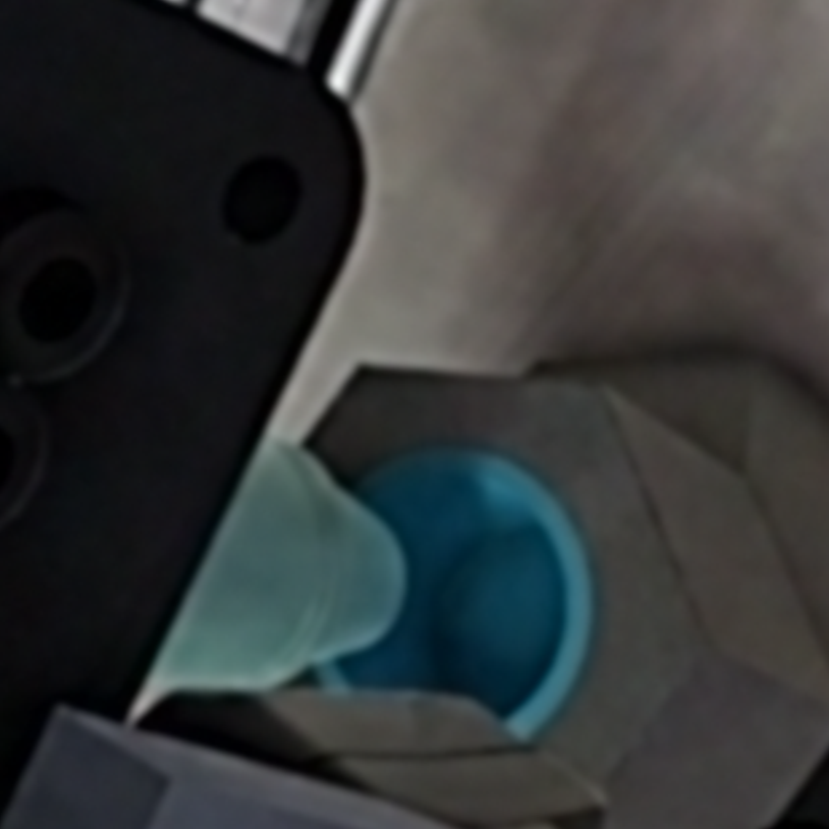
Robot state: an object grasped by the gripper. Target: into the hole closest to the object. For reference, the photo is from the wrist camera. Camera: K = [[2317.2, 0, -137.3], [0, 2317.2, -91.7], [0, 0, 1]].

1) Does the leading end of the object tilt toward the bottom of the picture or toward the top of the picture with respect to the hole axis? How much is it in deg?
5° up
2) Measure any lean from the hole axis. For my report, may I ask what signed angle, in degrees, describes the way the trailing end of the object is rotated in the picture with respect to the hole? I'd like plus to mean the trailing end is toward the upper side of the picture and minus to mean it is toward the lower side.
-5°
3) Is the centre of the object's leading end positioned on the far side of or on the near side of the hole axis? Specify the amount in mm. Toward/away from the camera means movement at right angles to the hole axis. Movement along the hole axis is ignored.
12.2 mm to the far side
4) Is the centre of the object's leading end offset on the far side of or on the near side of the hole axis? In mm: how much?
12.2 mm to the far side
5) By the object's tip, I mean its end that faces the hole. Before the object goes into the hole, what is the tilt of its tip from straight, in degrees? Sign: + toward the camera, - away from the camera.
-2°
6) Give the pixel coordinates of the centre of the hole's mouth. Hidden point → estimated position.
(441, 601)
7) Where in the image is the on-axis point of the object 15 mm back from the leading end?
(288, 566)
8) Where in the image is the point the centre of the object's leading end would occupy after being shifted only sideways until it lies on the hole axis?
(437, 599)
